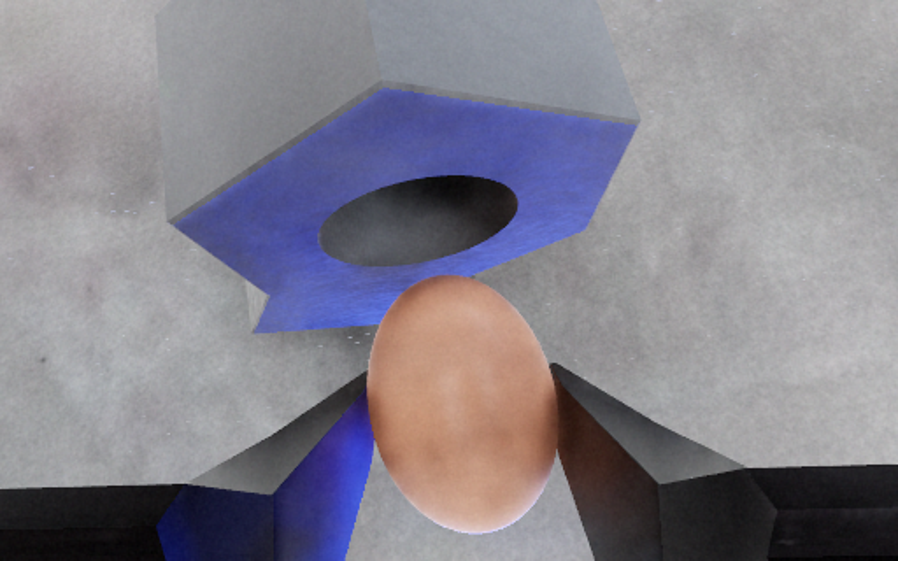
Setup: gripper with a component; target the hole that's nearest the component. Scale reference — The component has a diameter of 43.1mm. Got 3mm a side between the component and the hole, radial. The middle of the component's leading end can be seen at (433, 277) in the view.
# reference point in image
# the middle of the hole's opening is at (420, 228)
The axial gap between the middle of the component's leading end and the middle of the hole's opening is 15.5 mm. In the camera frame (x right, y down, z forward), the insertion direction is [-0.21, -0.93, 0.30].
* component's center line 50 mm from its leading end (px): (479, 476)
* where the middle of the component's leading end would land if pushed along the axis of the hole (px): (420, 214)

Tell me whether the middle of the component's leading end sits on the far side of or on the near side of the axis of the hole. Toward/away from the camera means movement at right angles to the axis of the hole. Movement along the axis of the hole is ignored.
near side

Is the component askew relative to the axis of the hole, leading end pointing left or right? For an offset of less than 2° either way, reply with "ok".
ok

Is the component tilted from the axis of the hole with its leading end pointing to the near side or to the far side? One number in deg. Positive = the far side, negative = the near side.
-29

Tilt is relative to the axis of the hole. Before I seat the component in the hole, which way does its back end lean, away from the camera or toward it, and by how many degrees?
Away from the camera, by 29 degrees.
